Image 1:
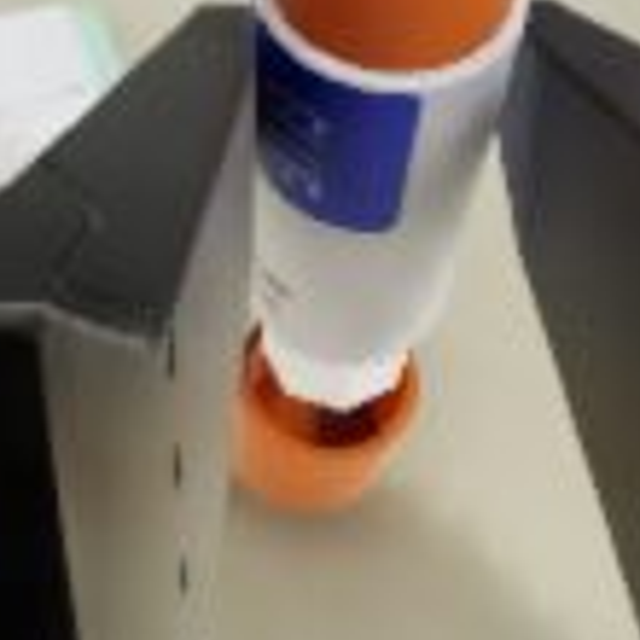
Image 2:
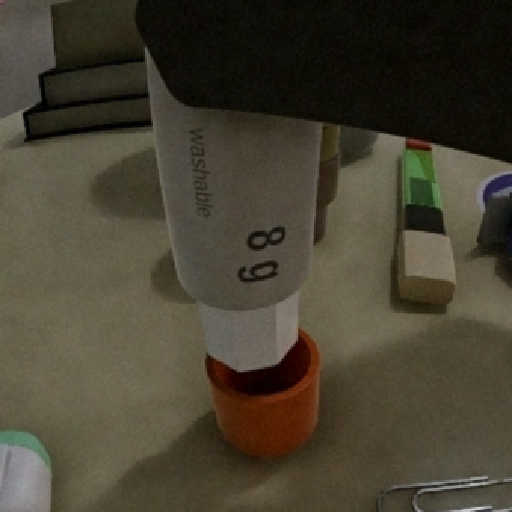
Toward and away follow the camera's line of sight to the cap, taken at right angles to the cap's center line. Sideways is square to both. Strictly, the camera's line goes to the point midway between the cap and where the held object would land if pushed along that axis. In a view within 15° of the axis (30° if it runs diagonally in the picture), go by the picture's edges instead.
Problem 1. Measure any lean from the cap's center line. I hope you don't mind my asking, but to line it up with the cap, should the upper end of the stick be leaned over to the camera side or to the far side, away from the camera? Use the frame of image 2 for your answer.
Far side
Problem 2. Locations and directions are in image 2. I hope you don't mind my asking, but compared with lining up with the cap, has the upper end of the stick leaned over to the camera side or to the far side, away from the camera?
Camera side
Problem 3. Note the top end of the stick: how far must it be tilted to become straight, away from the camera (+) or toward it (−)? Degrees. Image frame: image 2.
6°
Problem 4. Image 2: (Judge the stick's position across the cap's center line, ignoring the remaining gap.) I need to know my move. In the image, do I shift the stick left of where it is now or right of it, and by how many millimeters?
Right of it, 2 mm
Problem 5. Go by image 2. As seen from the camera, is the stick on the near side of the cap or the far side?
far
